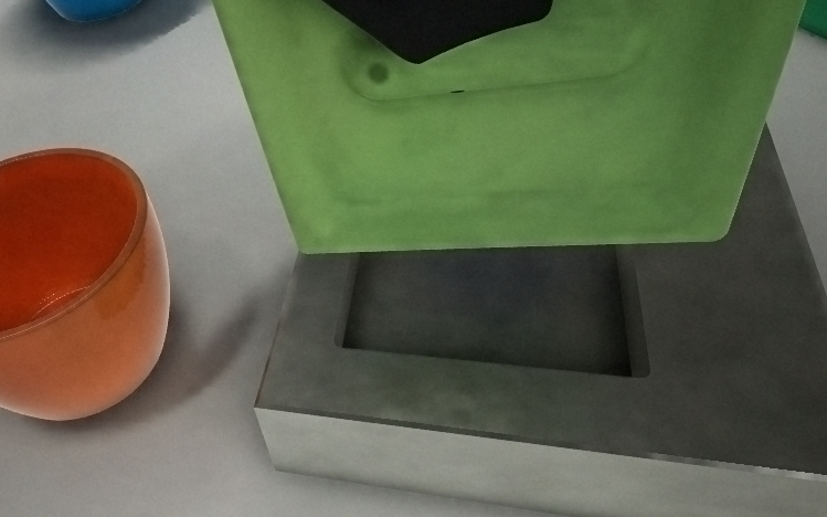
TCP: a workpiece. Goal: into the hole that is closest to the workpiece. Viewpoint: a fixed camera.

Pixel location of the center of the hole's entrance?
(486, 252)
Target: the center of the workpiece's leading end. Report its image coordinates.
(491, 128)
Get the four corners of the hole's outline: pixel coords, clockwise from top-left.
(370, 163), (623, 169), (650, 379), (329, 346)
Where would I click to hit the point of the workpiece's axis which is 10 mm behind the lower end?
(489, 72)
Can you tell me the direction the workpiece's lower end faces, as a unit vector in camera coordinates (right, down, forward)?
[0.27, 0.62, 0.74]
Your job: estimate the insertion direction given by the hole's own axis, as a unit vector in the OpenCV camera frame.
[0.16, 0.63, 0.76]
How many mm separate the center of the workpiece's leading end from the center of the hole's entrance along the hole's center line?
37 mm
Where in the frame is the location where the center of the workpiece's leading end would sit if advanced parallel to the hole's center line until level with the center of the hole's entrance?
(473, 283)
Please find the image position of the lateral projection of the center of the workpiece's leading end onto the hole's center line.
(506, 95)
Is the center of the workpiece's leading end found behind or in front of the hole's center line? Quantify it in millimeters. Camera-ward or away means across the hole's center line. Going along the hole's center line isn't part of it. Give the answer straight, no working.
In front, 9 mm
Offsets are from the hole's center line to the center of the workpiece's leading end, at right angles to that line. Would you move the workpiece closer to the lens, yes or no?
No
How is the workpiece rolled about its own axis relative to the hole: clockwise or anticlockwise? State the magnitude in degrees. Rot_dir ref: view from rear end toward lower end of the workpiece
Anticlockwise, 1 degree
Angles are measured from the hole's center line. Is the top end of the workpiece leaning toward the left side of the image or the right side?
Left side
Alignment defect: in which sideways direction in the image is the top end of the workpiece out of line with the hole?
Left
